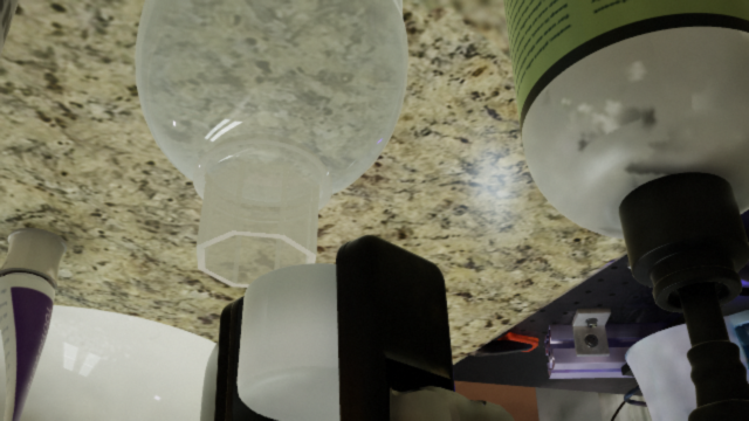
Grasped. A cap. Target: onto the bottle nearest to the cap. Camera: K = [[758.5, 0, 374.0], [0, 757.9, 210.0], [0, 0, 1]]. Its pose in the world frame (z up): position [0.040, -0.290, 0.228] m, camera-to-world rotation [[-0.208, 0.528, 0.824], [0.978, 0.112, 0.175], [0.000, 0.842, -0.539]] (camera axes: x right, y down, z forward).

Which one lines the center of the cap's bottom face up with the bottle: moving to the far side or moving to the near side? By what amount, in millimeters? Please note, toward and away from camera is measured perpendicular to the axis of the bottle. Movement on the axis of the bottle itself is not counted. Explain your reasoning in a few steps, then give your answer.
Leading end at [324, 301], bottle at [255, 262]
Gap along the axis ≈ 8.5 mm
Pushed straight on, it lands at [325, 260]
Its miss has a component of 6.3 px to the near side
Scale that way ≈ 2.53 px/mm
Offset = 6.3 / 2.53 = 2.5 mm
So: 2.5 mm to the far side

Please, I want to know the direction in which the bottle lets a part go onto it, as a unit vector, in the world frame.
[0.00, 0.00, -1.00]

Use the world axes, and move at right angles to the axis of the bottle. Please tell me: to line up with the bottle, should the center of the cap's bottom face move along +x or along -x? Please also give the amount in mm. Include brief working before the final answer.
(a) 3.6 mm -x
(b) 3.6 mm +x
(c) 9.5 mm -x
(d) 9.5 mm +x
Move right ≈ -13.2 mm, along [-0.08, 1.00, 0.00]
Move to the far side ≈ 2.5 mm, along [1.00, 0.08, 0.00]
x: -13.2 × -0.08 + 2.5 × 1.0 = 3.6 mm
So: b

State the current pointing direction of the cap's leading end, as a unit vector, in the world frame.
[0.01, 0.00, -1.00]

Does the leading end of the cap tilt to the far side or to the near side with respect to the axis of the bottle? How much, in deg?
0°

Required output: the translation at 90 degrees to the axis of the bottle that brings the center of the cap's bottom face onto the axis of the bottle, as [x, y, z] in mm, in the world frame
[3.6, -12.9, 0.0]

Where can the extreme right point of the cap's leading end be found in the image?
[402, 305]

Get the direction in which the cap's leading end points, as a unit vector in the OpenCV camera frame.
[0.00, -0.84, 0.55]

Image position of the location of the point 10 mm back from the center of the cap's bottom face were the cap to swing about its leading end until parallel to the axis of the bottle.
[322, 352]
